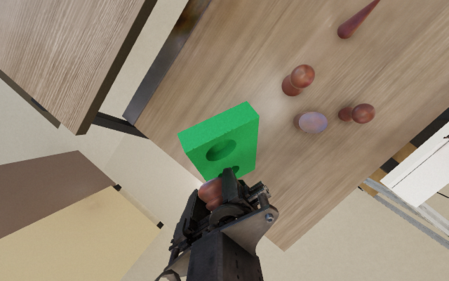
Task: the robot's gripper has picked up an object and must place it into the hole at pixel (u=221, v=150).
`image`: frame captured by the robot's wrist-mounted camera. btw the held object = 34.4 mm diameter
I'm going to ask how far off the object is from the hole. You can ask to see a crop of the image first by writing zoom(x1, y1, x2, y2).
zoom(140, 100, 250, 210)
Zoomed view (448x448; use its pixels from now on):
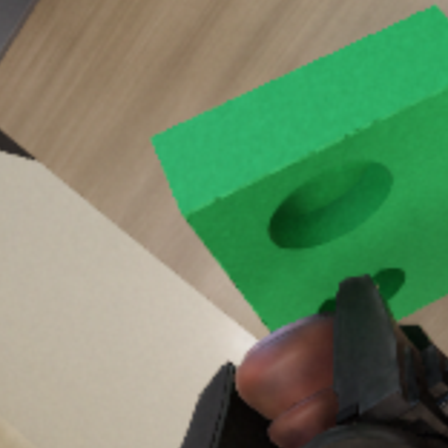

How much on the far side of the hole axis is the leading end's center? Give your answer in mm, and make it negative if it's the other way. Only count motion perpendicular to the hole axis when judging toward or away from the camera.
8.6

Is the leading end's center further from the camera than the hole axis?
Yes

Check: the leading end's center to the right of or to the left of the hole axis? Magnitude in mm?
Left, 24.5 mm

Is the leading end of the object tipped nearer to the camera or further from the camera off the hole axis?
Nearer

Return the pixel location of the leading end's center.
(292, 338)

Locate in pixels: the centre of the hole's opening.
(332, 207)

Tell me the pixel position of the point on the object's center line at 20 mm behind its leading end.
(325, 413)

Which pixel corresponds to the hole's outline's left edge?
(270, 239)

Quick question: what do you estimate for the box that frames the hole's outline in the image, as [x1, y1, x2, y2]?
[268, 161, 392, 249]

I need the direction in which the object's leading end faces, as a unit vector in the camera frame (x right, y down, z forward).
[-0.43, -0.78, 0.45]

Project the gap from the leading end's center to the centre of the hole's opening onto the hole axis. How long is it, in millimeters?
23.9 mm

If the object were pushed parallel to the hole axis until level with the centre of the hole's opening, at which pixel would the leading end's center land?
(257, 262)

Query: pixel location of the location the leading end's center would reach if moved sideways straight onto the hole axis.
(373, 281)
